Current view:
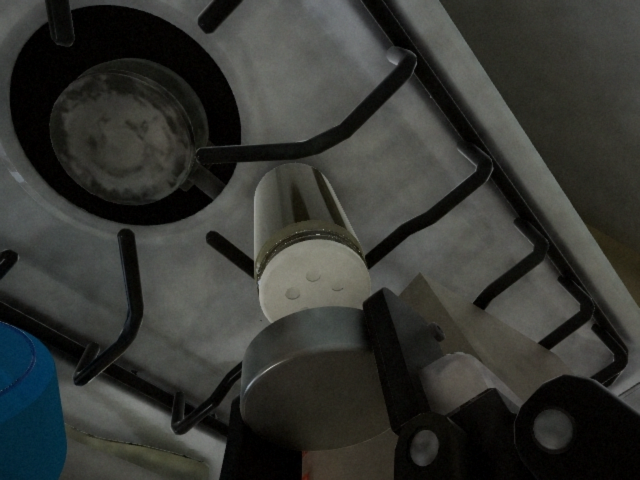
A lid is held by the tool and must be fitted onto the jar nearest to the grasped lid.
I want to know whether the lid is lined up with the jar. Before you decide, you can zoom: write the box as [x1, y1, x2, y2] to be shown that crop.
[180, 180, 460, 460]
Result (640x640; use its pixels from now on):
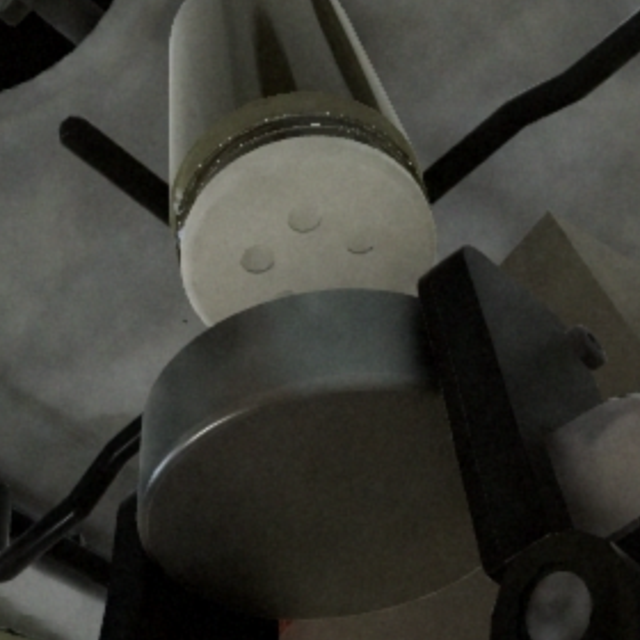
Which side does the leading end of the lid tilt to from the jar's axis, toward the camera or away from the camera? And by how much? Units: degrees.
8 degrees toward
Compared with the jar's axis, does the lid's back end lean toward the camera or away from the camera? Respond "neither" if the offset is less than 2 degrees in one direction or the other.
away
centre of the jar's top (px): [312, 263]
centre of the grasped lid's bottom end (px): [328, 419]
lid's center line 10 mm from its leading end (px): [339, 492]
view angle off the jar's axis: 36 degrees
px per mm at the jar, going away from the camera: 5.4
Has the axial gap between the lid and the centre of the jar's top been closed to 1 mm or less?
no
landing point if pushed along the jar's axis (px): [296, 267]
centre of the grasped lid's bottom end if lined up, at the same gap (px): [347, 413]
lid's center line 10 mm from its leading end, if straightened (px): [342, 483]
